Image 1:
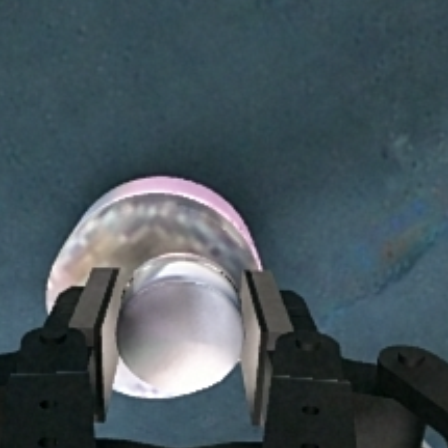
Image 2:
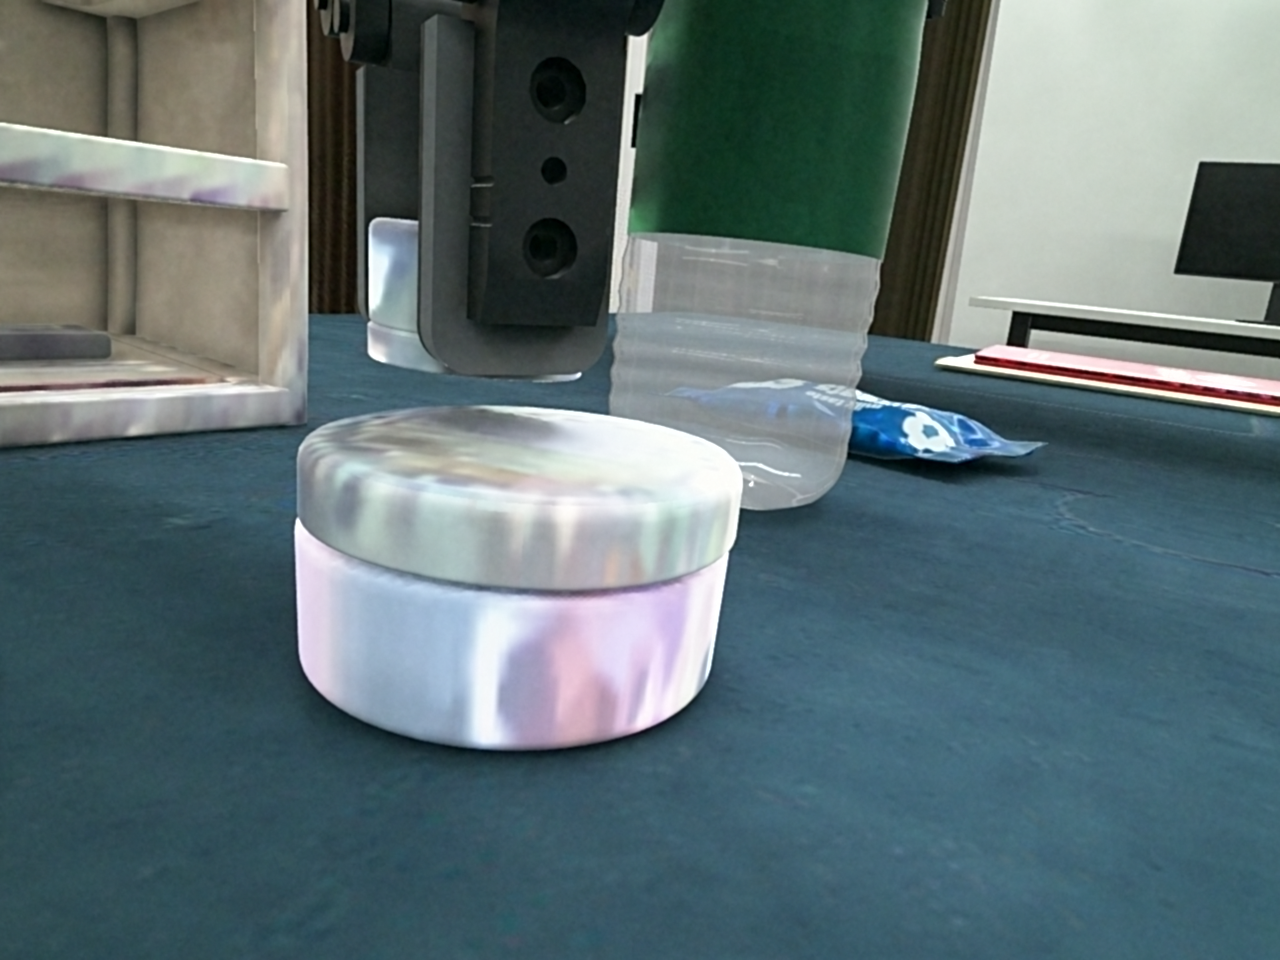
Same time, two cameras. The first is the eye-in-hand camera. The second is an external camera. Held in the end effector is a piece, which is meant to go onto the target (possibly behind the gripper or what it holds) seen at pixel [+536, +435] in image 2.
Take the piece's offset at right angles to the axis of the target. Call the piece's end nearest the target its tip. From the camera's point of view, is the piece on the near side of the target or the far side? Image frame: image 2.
The far side.
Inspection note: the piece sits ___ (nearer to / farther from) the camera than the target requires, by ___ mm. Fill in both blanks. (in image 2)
Farther from, 6 mm
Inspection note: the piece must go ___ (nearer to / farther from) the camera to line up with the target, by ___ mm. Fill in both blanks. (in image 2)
Nearer to, 6 mm
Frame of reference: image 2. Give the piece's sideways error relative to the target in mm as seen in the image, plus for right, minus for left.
-9 mm
